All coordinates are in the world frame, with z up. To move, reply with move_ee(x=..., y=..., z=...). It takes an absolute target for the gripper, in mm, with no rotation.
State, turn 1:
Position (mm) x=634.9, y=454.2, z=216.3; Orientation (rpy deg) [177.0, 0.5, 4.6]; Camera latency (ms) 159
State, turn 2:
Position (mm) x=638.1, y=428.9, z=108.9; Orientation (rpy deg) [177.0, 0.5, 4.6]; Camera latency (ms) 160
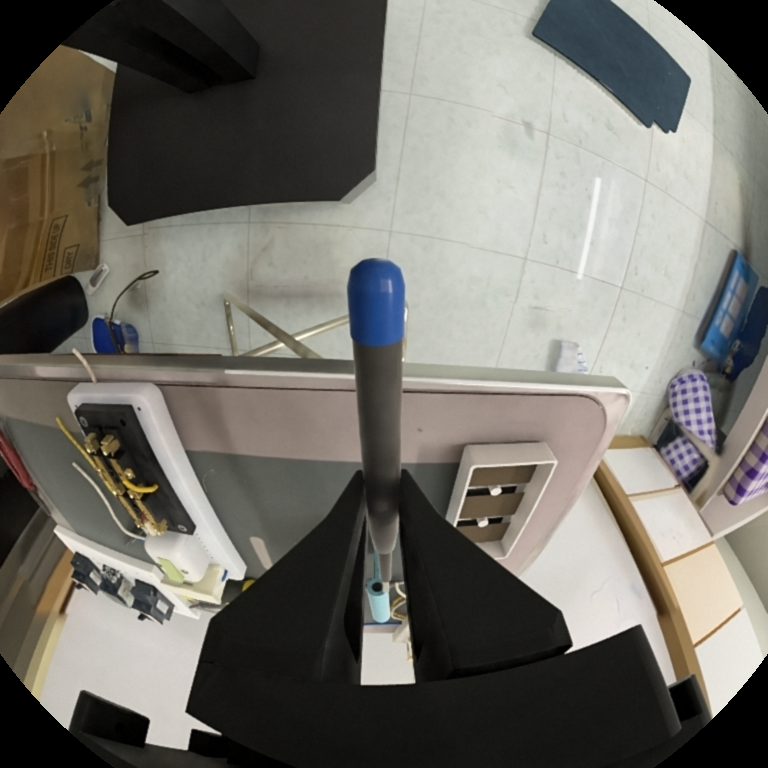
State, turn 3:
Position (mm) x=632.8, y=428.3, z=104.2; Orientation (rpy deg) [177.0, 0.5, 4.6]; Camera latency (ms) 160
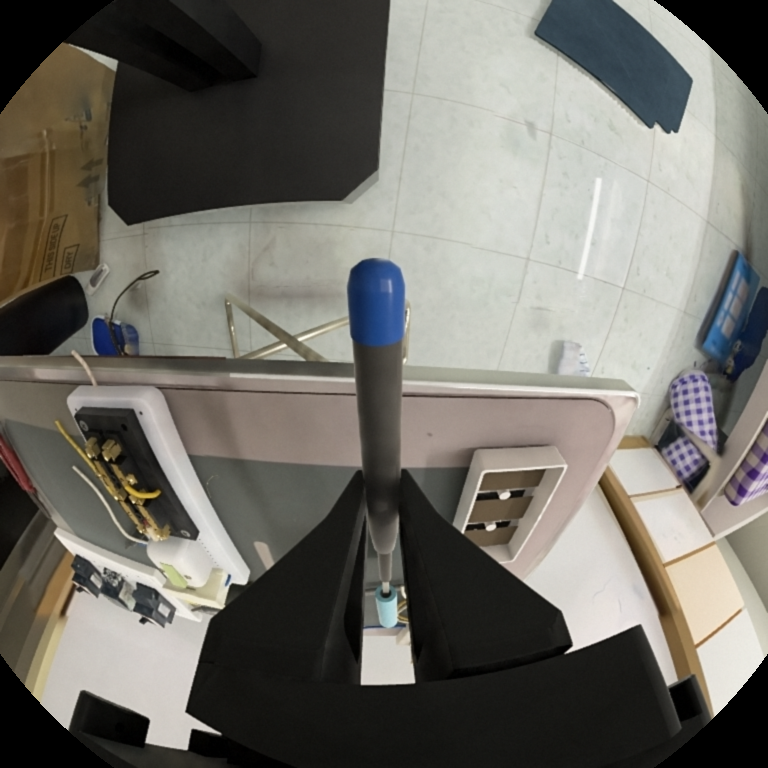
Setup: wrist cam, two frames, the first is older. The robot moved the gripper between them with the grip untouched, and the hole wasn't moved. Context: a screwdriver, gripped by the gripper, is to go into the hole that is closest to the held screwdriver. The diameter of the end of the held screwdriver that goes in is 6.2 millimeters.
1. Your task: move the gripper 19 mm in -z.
move_ee(x=632.8, y=428.3, z=85.2)
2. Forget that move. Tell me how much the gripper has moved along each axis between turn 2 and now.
x=-5.3, y=-0.6, z=-4.7
